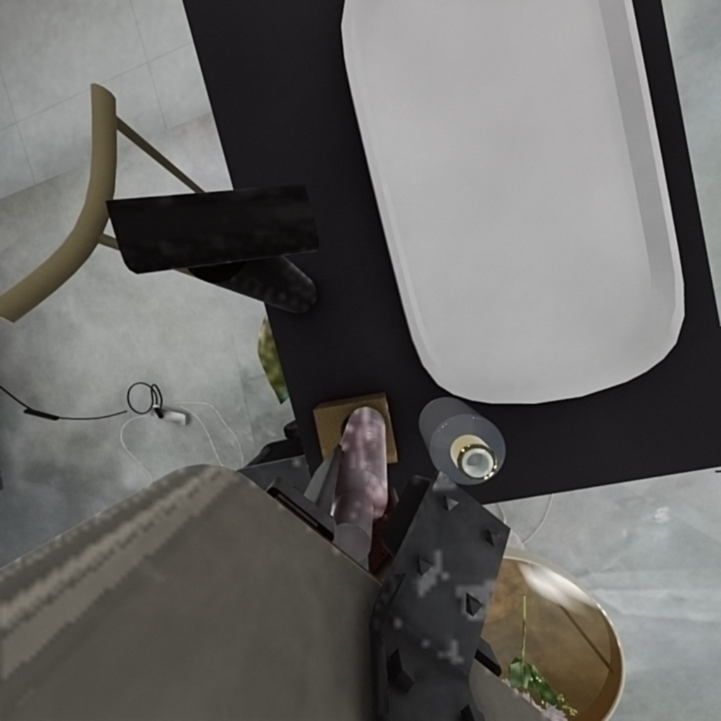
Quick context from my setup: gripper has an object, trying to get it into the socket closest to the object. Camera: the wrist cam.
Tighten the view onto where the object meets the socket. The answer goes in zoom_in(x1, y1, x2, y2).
zoom_in(300, 360, 480, 540)
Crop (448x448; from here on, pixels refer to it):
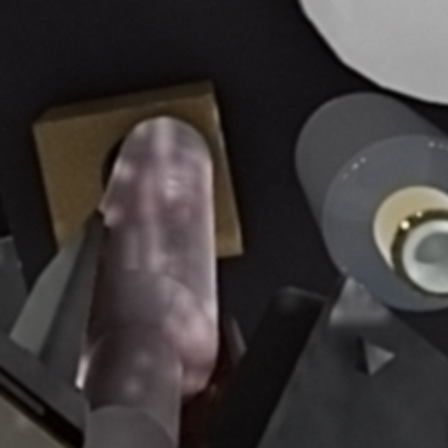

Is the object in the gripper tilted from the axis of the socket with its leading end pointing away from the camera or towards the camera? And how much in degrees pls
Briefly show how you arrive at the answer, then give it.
If it were straight, the object would be seen about 20° from end-on
It's seen about 23° from end-on
Its tail end leans 23 - 20 = 3° away from the camera, so its leading end points towards the camera
Answer: 3° towards

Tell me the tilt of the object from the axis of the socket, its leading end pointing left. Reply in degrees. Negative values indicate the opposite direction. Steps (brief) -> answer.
Leading end at [165, 161]
50 mm back along its center line: [156, 217]
If it were straight, that would be at [154, 210]
The difference has a component of 3.9 px right
At about 2.8 px/mm, that's 3.9 / 2.8 = 1.4 mm
Its tail end leans asin(1.4 / 50) = 2° that way, so its leading end points left
Answer: 2

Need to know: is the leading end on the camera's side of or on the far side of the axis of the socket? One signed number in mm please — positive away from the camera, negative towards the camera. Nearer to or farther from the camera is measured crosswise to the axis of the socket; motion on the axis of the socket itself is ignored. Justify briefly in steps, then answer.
Leading end at [165, 161], socket at [149, 178]
Gap along the axis ≈ 5.4 mm
Pushed straight in, it lands at [165, 157]
Its miss has a component of 24.9 px towards the camera
Scale that way ≈ 2.12 px/mm
Offset = 24.9 / 2.12 = 11.7 mm
Answer: -11.7

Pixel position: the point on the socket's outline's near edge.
[159, 135]

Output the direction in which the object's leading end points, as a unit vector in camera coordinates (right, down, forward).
[0.09, -0.13, 0.99]

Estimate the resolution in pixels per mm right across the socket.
2.2
